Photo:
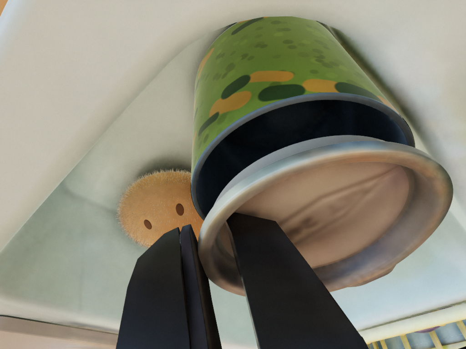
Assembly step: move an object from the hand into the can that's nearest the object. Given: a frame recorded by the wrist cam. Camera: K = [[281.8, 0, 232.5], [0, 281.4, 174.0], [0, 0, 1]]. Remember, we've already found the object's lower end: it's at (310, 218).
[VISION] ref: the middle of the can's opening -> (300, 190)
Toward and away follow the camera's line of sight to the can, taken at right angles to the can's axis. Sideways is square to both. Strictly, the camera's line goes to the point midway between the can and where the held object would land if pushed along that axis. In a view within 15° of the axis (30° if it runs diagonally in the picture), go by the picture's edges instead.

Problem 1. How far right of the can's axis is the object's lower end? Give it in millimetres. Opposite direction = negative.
0.5
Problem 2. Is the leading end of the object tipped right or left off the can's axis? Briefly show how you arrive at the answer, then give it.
Leading end at (310, 218)
10 mm back along its center line: (323, 249)
If it were straight, that would be at (320, 249)
The difference has a component of 2.9 px right
At about 3.94 px/mm, that's 2.9 / 3.94 = 0.7 mm
Its rear end leans asin(0.7 / 10) = 4° that way, so its leading end points left
Final answer: left
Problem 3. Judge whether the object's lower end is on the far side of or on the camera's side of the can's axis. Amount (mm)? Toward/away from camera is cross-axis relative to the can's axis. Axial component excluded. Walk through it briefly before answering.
Leading end at (310, 218), can at (300, 190)
Gap along the axis ≈ 6.9 mm
Pushed straight in, it lands at (304, 199)
Its miss has a component of 9.5 px away from the camera
Scale that way ≈ 2.04 px/mm
Offset = 9.5 / 2.04 = 4.7 mm
Final answer: far side, 4.7 mm
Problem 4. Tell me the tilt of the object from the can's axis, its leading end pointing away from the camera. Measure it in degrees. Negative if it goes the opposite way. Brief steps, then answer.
If it were straight, the object would be seen about 58° from end-on
It's seen about 57° from end-on
Its rear end leans 58 - 57 = 1° towards the camera, so its leading end points away from the camera
Final answer: 1
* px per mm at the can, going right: 3.5
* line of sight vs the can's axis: 52 deg
